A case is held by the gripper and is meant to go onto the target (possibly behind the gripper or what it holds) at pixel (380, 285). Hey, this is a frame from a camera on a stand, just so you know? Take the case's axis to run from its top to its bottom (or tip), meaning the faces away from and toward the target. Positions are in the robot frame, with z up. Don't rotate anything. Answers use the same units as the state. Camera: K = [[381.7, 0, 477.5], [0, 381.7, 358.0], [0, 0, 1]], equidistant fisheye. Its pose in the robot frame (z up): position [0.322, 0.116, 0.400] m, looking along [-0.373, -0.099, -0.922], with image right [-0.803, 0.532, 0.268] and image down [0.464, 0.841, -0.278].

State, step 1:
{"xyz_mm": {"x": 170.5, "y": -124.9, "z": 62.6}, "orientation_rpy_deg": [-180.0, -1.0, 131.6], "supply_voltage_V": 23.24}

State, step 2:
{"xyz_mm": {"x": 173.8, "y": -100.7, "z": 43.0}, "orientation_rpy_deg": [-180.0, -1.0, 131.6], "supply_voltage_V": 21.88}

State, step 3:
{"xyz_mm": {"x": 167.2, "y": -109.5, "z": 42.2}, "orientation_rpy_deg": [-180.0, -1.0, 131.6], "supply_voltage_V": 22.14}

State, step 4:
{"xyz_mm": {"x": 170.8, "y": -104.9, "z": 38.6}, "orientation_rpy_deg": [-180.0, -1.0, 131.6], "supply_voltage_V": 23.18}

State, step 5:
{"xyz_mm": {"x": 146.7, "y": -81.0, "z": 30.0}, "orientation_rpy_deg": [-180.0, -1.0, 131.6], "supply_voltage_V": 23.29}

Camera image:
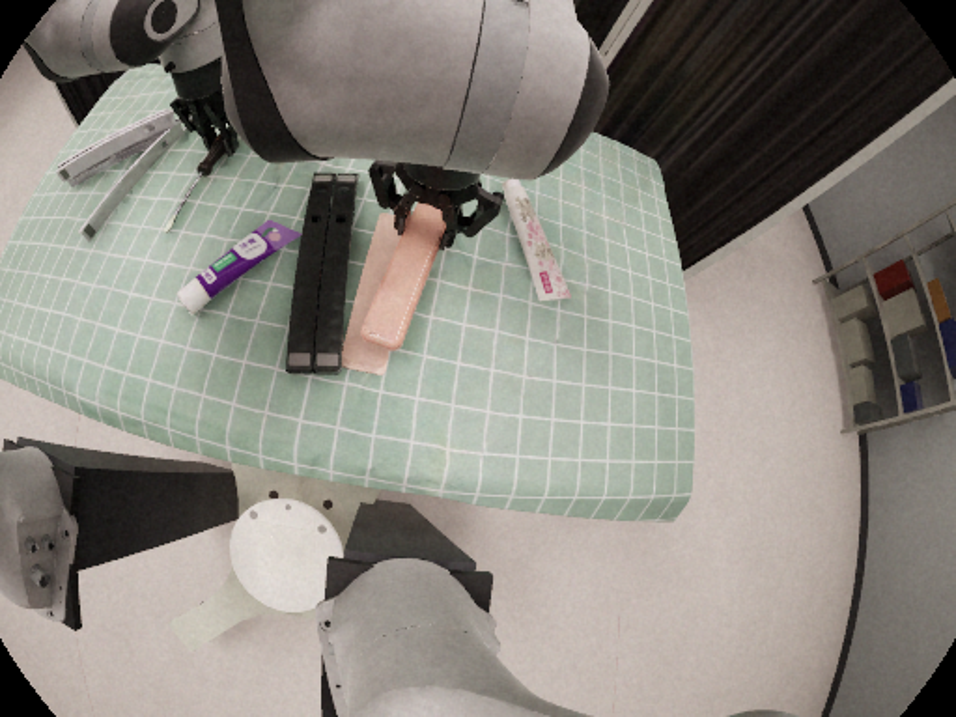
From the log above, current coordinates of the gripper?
{"x": 146.7, "y": -81.0, "z": 30.0}
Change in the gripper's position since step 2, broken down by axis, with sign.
{"x": -27.1, "y": 19.7, "z": -13.0}
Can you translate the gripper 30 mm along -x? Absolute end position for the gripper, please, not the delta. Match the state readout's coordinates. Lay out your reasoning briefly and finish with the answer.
Now at {"x": 146.7, "y": -81.0, "z": 30.0}
Move by {"x": -30.0, "y": 0.0, "z": 0.0}
x: 146.7 - 30.0 = 116.7
y: -81.0 + 0.0 = -81.0
z: 30.0 + 0.0 = 30.0
Final answer: {"x": 116.7, "y": -81.0, "z": 30.0}
